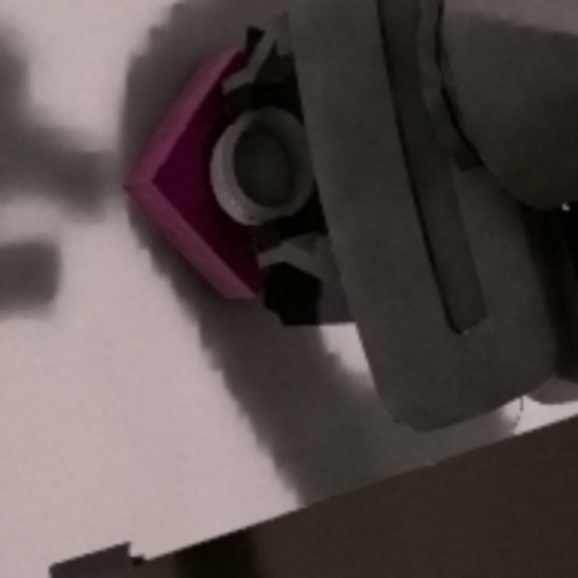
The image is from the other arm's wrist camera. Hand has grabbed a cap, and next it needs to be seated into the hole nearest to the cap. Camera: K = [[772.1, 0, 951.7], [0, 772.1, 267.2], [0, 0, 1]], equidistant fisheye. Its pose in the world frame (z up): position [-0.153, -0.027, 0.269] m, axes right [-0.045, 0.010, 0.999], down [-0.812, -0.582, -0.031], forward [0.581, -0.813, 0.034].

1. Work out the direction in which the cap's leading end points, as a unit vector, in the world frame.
[0.11, -0.32, -0.94]
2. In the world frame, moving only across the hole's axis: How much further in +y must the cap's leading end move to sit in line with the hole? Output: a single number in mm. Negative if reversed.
1.6
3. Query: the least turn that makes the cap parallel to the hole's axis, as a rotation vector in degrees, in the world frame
[18, 6, 0]
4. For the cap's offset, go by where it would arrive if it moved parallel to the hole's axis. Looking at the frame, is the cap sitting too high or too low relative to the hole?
Too low
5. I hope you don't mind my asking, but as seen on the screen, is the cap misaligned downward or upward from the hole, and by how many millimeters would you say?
Downward, 3.9 mm
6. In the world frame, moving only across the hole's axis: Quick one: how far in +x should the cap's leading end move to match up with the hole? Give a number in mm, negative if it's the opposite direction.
4.0
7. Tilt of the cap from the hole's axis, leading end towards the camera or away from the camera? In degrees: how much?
Away, 17°
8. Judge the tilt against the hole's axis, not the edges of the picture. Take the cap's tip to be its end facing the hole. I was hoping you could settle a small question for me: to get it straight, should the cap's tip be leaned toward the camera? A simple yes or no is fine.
Yes
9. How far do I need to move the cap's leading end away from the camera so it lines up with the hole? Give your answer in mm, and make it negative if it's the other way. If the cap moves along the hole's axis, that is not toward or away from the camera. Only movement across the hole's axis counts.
1.9
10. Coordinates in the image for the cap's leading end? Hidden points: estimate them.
[252, 174]
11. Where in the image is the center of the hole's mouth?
[243, 164]
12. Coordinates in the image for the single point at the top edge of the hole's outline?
[239, 106]
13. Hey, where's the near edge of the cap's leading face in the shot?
[210, 184]
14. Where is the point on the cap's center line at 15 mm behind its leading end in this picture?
[266, 164]
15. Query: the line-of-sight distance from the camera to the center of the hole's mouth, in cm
32.7 cm
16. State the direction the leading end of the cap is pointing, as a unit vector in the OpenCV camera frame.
[-0.95, 0.13, 0.29]
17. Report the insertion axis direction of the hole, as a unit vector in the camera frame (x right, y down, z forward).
[-1.00, 0.03, -0.03]
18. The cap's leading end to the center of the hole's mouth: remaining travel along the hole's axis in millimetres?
7.6 mm
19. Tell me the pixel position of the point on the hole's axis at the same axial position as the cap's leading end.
[255, 162]
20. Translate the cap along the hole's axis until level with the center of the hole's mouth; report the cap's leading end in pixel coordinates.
[241, 175]
